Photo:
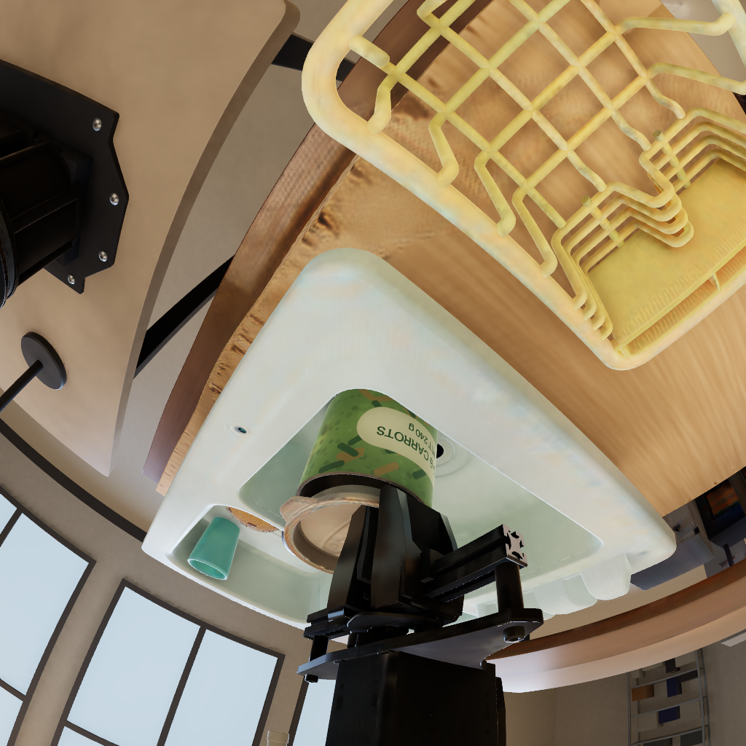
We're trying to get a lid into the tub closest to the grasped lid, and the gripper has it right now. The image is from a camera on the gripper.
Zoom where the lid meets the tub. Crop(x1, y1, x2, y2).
crop(270, 410, 490, 630)
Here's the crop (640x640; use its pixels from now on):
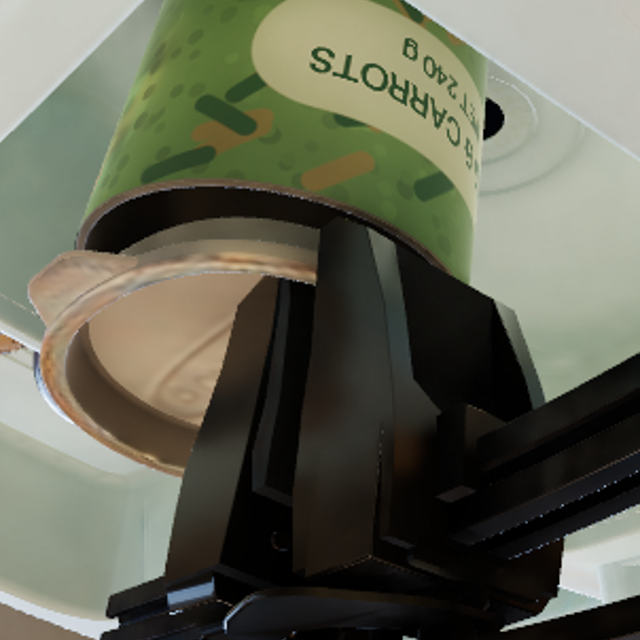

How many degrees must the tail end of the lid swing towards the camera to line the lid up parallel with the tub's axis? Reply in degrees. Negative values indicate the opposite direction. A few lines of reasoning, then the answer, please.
If it were straight, the lid would be seen about 62° from end-on
It's seen about 55° from end-on
Its tail end leans 62 - 55 = 7° closer to the camera, so its leading end points farther from the camera
So: -7

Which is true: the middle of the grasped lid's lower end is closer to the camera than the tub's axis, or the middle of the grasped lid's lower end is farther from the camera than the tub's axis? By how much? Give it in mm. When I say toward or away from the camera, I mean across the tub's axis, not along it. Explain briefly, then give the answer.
Leading end at (254, 339), tub at (266, 301)
Gap along the axis ≈ 7.1 mm
Pushed straight in, it lands at (263, 301)
Its miss has a component of 0.5 px farther from the camera
Scale that way ≈ 3.15 px/mm
Offset = 0.5 / 3.15 = 0.2 mm
So: 0.2 mm farther

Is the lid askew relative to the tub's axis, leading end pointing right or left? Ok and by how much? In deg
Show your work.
Leading end at (254, 339)
10 mm back along its center line: (247, 392)
If it were straight, that would be at (241, 395)
The difference has a component of 5.7 px right
At about 6.82 px/mm, that's 5.7 / 6.82 = 0.8 mm
Its tail end leans asin(0.8 / 10) = 5° that way, so its leading end points left
So: 5° left

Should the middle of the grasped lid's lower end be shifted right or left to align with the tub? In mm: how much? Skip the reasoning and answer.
0.5 mm right

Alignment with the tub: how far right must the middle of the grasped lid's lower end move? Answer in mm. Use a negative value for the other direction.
0.5
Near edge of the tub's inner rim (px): (291, 195)
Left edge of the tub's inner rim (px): (83, 256)
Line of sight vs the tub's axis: 60°
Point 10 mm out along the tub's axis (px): (253, 355)
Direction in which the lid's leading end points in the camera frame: [0.07, -0.52, 0.85]
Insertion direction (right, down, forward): [0.17, -0.61, 0.77]
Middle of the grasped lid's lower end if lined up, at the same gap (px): (257, 339)
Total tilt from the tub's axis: 9°
